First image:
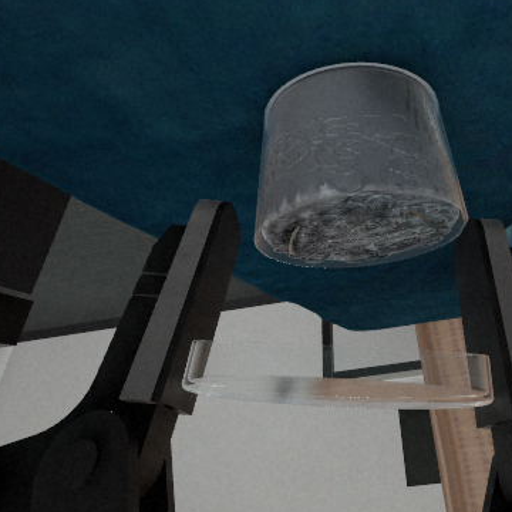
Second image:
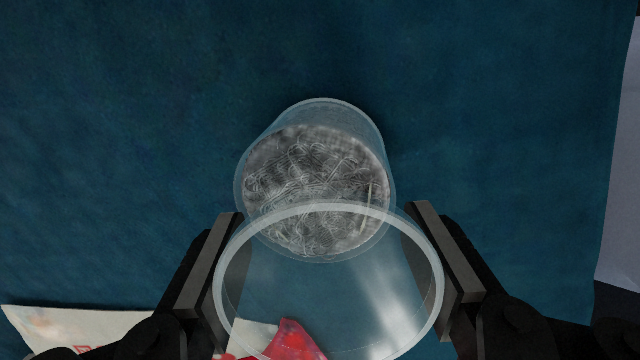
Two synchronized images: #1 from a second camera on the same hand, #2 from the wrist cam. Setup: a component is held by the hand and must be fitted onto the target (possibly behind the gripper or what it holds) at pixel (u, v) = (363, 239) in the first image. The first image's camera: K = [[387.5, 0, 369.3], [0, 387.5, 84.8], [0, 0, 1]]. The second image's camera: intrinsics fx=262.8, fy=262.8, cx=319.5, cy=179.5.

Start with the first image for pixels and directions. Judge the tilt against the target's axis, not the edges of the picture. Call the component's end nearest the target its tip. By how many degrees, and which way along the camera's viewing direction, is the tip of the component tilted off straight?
4° toward the camera
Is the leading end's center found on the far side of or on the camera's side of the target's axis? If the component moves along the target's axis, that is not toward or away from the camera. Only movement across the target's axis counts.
Camera's side
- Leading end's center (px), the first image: (342, 348)
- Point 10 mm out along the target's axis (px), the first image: (367, 279)
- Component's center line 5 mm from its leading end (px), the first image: (340, 378)
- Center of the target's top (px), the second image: (311, 203)
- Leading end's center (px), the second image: (327, 283)
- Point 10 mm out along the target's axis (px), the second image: (307, 221)
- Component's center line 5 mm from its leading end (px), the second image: (328, 297)
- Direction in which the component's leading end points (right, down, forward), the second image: [-0.01, -0.39, 0.92]
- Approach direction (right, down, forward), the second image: [0.12, -0.47, 0.88]
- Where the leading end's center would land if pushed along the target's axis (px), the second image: (334, 227)
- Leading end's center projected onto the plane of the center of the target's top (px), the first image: (336, 228)
